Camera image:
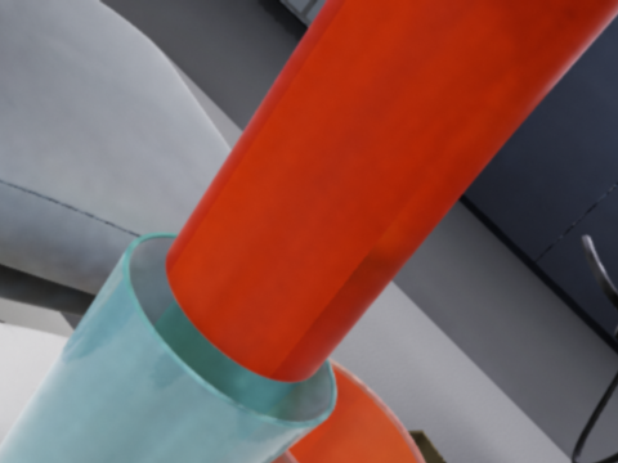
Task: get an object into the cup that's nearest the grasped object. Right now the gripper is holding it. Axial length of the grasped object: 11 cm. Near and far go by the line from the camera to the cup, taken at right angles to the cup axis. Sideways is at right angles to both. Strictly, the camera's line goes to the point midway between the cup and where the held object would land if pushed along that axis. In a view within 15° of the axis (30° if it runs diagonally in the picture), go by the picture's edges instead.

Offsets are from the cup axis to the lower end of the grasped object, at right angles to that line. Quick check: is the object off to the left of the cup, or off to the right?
It's off to the left.

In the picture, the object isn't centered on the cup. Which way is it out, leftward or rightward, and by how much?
Leftward, 1 mm

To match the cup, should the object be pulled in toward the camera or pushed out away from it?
Pushed out

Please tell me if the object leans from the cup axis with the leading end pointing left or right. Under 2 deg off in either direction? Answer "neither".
neither

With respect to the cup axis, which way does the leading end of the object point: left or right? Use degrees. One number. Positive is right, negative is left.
0

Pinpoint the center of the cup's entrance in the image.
[235, 322]

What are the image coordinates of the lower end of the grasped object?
[240, 311]

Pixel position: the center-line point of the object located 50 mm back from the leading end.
[437, 90]

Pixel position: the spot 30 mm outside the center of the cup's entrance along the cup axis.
[342, 201]

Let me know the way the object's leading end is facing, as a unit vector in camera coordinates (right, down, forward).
[-0.58, 0.67, 0.46]

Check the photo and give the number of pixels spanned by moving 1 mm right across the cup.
5.5

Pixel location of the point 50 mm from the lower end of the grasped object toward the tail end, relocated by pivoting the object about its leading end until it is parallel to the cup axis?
[436, 88]

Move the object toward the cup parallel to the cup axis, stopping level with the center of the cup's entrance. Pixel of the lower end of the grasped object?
[230, 323]
